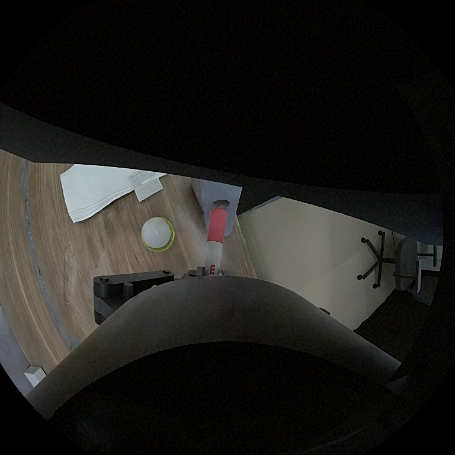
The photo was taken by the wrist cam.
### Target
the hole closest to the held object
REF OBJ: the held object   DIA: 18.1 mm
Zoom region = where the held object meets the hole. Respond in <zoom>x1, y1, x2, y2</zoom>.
<zoom>180, 170, 280, 270</zoom>
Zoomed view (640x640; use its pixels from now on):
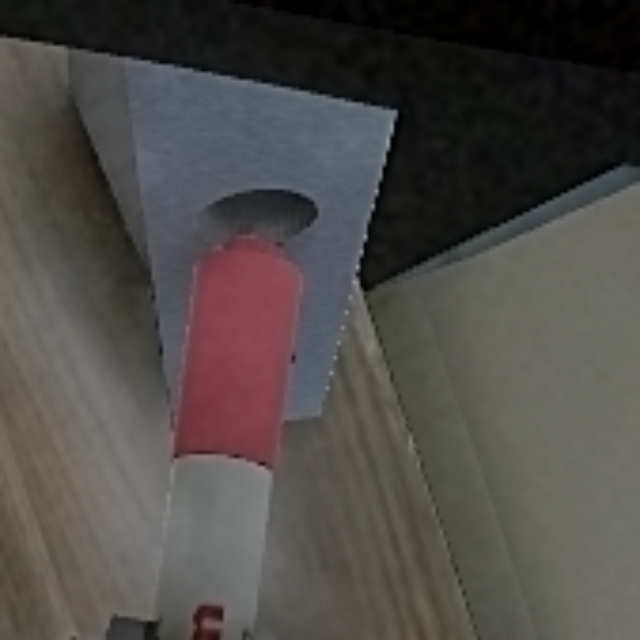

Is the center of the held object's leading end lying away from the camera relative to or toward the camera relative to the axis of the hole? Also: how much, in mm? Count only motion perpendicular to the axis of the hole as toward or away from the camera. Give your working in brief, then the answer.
Leading end at (252,247), hole at (256,219)
Gap along the axis ≈ 3.1 mm
Pushed straight in, it lands at (250,231)
Its miss has a component of 11.0 px away from the camera
Scale that way ≈ 2.66 px/mm
Offset = 11.0 / 2.66 = 4.1 mm
=> Away, 4.1 mm

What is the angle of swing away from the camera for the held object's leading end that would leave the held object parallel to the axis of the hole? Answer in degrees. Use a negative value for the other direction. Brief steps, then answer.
If it were straight, the held object would be seen about 65° from end-on
It's seen about 64° from end-on
Its tail end leans 65 - 64 = 1° toward the camera, so its leading end points away from the camera
=> -1

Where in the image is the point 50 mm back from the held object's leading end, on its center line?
(213,539)

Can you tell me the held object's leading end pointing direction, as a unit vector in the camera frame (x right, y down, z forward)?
[0.11, -0.93, 0.34]

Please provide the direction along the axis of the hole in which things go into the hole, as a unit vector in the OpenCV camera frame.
[-0.14, -0.93, 0.33]

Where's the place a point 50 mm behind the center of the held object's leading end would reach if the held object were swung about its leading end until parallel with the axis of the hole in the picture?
(293,539)
